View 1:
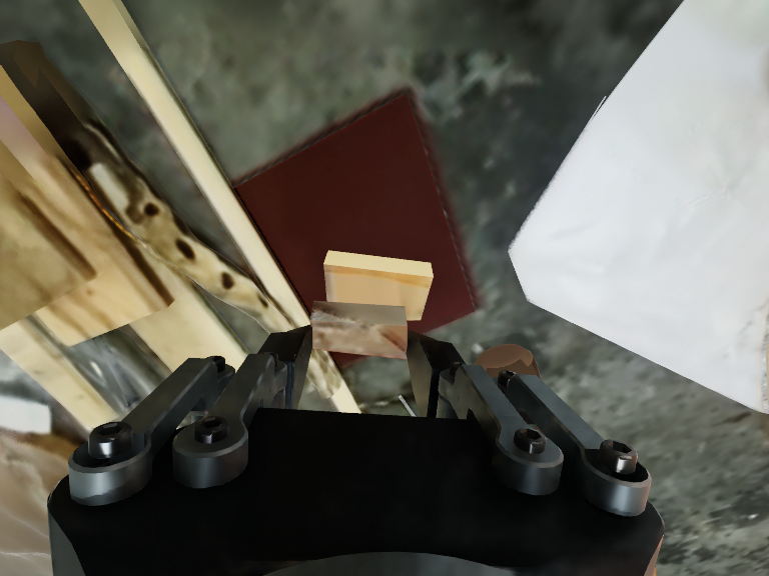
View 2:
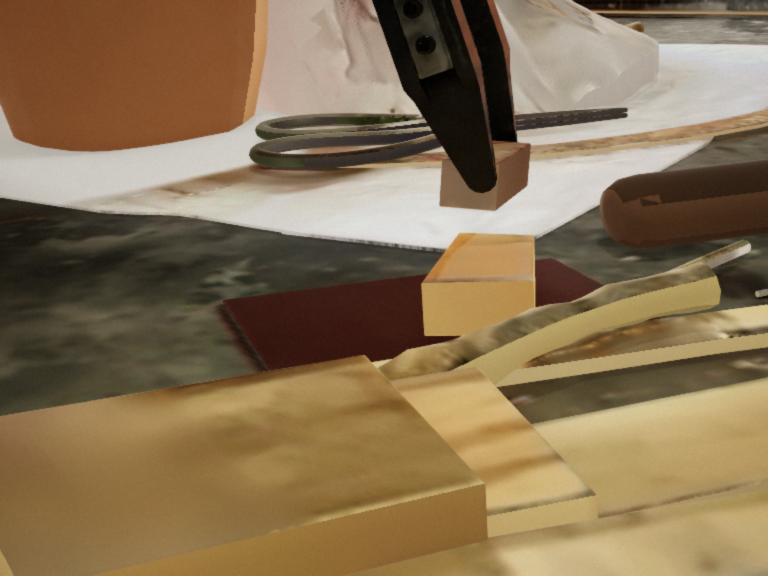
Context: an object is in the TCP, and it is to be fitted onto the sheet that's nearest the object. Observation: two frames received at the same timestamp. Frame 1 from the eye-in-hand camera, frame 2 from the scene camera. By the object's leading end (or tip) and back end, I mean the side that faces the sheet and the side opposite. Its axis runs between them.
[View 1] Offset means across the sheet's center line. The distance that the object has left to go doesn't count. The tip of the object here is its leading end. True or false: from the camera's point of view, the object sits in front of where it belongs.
False
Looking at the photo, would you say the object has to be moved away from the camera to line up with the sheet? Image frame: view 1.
No
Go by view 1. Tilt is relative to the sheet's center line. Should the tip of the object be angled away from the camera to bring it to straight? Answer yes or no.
yes
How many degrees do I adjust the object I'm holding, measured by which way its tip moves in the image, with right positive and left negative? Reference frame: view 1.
4°
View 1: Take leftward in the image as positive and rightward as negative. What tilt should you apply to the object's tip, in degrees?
-4°
